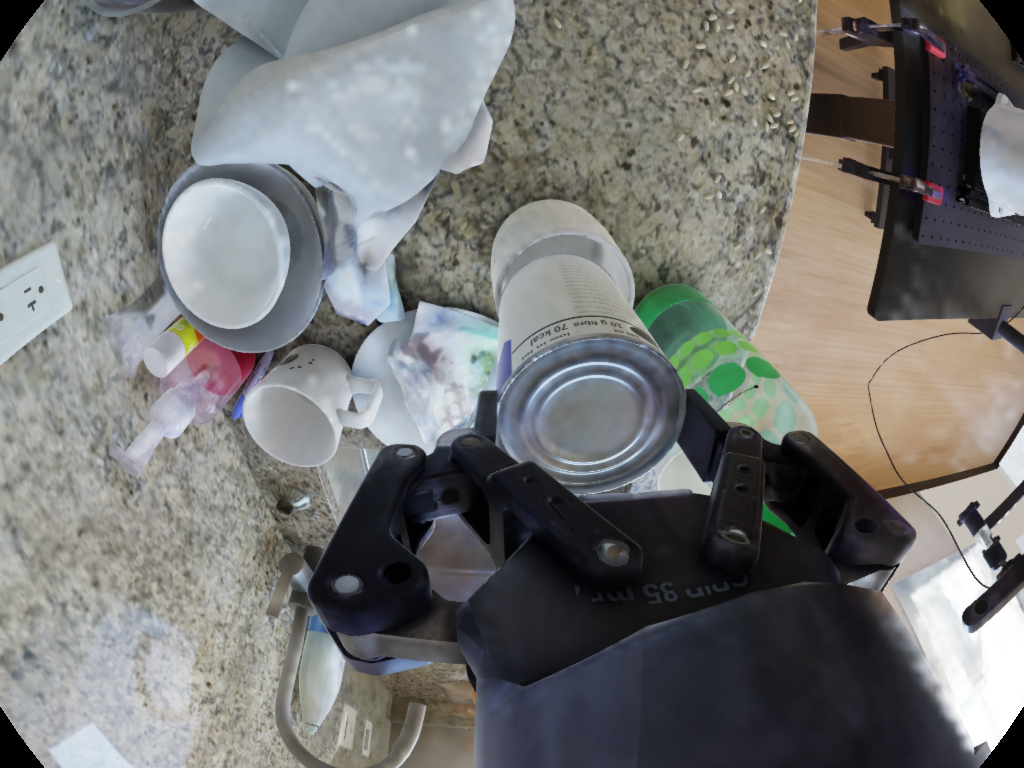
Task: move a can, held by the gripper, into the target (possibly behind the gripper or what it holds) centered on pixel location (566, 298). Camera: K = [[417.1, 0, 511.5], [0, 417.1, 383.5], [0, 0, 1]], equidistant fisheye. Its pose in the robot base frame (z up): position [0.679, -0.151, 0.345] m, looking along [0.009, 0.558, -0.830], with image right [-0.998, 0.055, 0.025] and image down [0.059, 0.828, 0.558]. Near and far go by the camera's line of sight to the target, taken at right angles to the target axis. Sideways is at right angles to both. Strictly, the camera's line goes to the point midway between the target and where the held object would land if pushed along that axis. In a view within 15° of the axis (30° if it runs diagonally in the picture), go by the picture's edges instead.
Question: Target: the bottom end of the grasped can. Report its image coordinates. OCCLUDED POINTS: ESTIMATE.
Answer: (560, 311)

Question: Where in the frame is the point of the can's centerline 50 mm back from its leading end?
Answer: (571, 349)

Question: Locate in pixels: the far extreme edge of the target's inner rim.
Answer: (584, 352)

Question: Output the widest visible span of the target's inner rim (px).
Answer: 131 px

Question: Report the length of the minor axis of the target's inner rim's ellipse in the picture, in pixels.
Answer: 119 px

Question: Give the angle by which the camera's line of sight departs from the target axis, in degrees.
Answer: 24°

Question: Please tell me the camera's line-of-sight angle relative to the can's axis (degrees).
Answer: 23°

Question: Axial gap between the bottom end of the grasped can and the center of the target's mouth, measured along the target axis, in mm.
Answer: 8.3 mm

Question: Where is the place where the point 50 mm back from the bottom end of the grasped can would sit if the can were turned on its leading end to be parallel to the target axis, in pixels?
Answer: (572, 352)

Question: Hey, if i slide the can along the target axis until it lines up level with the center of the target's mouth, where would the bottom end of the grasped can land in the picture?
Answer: (558, 306)

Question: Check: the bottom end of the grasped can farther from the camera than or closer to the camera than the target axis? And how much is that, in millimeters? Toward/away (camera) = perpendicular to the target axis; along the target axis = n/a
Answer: Farther, 3.5 mm

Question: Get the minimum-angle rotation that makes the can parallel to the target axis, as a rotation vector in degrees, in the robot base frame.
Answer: [-2, -1, 0]

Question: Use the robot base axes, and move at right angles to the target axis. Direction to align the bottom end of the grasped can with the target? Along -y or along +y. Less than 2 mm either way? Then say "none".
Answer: -y

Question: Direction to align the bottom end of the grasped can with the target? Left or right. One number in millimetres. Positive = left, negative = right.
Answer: -6.4

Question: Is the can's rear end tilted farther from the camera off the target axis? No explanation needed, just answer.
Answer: No

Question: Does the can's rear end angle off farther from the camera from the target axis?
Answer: No
